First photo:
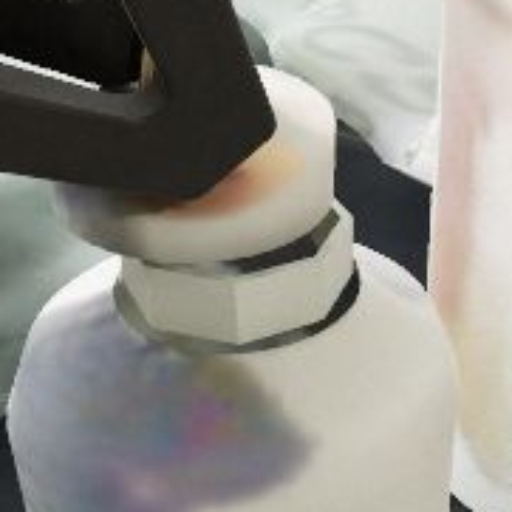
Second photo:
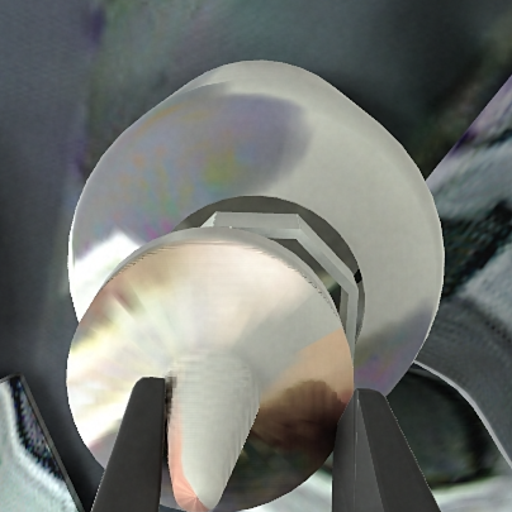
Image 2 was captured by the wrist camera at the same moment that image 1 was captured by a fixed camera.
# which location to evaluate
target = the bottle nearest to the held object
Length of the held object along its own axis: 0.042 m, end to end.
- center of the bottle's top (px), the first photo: (237, 218)
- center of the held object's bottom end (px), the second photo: (213, 352)
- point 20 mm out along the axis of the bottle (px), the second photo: (252, 382)
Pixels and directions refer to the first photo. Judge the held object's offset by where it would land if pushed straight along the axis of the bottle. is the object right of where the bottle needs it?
no
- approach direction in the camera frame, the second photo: [0.03, -0.31, 0.95]
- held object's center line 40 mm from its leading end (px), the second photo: (197, 488)
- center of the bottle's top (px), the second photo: (253, 328)
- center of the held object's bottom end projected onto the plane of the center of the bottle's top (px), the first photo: (199, 204)
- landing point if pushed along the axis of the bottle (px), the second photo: (214, 348)
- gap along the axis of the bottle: 1.8 mm
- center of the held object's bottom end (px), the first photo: (198, 194)
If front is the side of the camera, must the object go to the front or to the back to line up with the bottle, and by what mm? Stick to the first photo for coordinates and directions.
To the front, 4.2 mm.
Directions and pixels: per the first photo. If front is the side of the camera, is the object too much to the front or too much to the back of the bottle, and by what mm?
Too much to the back, 4.2 mm.
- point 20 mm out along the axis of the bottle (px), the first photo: (229, 90)
